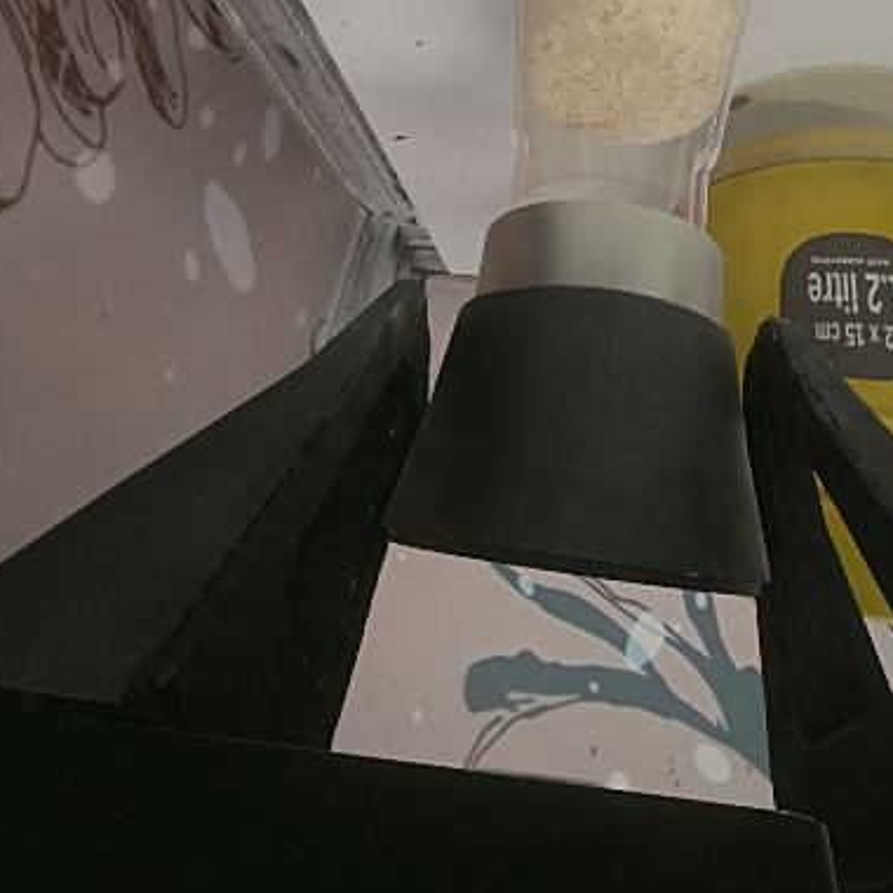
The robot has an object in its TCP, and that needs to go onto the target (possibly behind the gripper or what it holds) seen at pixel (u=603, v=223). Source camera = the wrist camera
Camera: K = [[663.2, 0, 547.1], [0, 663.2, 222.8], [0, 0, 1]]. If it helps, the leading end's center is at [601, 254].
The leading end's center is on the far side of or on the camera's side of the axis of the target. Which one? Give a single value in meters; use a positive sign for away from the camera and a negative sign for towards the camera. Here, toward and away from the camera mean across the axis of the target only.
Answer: 0.002

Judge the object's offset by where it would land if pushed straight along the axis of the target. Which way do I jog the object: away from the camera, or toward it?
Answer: toward

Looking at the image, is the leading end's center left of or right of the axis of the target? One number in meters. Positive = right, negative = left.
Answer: 0.000

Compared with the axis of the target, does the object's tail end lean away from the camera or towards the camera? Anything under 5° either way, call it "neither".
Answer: neither

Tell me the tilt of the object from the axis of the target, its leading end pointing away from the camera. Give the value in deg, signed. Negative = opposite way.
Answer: 0

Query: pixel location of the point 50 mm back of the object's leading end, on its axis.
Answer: [573, 527]

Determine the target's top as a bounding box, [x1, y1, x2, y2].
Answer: [505, 172, 706, 263]

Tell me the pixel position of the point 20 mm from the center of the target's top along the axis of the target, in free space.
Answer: [591, 318]

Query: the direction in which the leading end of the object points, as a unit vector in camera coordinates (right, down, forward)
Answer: [0.13, -0.90, 0.42]

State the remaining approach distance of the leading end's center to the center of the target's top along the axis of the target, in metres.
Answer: 0.006 m

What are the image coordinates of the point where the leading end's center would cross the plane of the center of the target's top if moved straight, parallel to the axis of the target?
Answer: [604, 227]
